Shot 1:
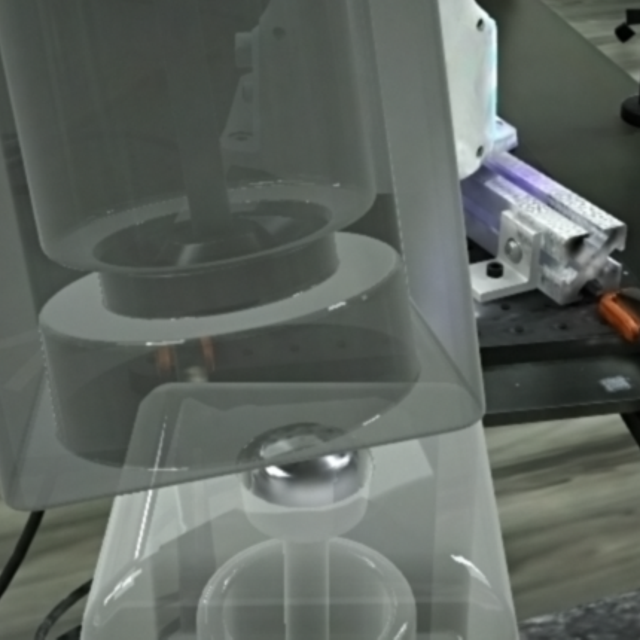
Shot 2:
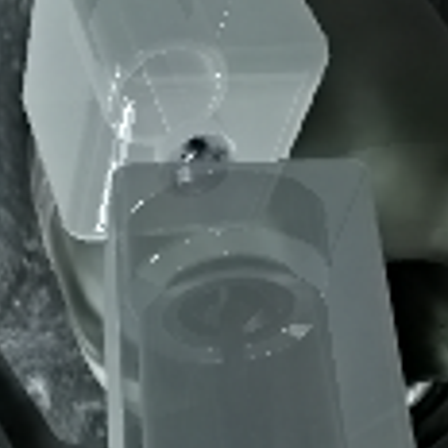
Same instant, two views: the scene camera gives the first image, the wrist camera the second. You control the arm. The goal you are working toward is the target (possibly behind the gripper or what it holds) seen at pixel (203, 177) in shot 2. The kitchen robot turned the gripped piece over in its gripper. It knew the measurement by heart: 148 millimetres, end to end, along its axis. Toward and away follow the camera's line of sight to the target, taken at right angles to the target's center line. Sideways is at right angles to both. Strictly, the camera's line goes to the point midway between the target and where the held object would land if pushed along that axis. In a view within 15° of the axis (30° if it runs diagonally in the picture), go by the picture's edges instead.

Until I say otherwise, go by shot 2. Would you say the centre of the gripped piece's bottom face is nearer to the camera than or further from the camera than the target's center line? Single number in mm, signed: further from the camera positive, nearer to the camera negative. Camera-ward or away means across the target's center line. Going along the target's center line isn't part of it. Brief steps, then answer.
Shot 2: leading end at (221, 237), target at (203, 177)
Shot 1: leading end at (239, 387), target at (305, 443)
Let g be the gap along the axis, d the offset away from shot 2's camera, and s the offset to the right in shot 2
s ≈ -1.2 mm
In shot 2 it looks 12.4 mm out along the axis: 0.76 g + 0.65 d = 12.4
In shot 1 it looks 6.4 mm out along the axis: 0.81 g - 0.28 d - 0.51 s = 6.4
Solving: g = 9.8 mm, d = 7.6 mm
Final answer: +7.6

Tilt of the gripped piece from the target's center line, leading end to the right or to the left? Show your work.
Leading end at (221, 237)
30 mm back along its center line: (234, 368)
If it were straight, that would be at (272, 354)
The difference has a component of 39.8 px to the left
At about 5.42 px/mm, that's 39.8 / 5.42 = 7.3 mm
Its rear end leans asin(7.3 / 30) = 14° that way, so its leading end points to the right
Final answer: right

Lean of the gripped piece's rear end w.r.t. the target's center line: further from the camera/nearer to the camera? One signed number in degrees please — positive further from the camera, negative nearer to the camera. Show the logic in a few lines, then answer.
If it were straight, the gripped piece would be seen about 53° from end-on
It's seen about 55° from end-on
Its rear end leans 55 - 53 = 2° further from the camera, so its leading end points nearer to the camera
Final answer: +2

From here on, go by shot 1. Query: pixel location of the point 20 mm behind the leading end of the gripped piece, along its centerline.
(211, 216)

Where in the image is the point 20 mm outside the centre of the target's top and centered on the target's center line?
(303, 295)

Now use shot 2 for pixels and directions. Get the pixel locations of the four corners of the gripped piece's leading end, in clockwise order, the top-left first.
(110, 161), (371, 155), (311, 298), (101, 303)

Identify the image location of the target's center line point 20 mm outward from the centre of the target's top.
(235, 251)

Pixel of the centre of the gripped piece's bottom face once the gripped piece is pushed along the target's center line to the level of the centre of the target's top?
(207, 202)

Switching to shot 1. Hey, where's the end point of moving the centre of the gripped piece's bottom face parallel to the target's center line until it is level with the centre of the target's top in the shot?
(242, 458)
